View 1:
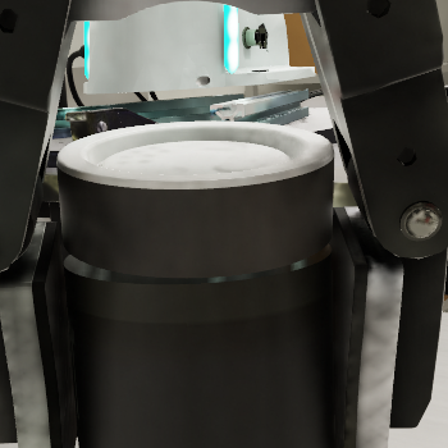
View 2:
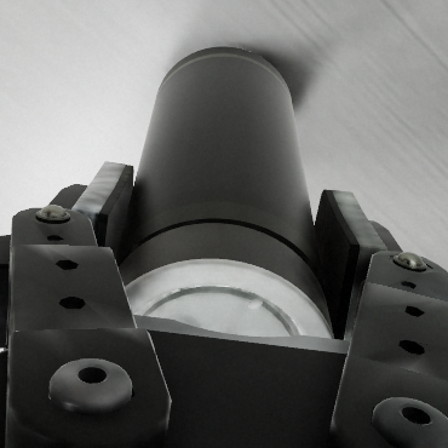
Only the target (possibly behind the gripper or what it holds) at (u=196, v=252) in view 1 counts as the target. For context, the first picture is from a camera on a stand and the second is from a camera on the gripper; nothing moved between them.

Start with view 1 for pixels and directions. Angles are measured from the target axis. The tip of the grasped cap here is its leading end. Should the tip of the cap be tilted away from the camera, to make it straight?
No

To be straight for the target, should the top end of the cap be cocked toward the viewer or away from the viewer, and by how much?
Away from the viewer, 6.9°
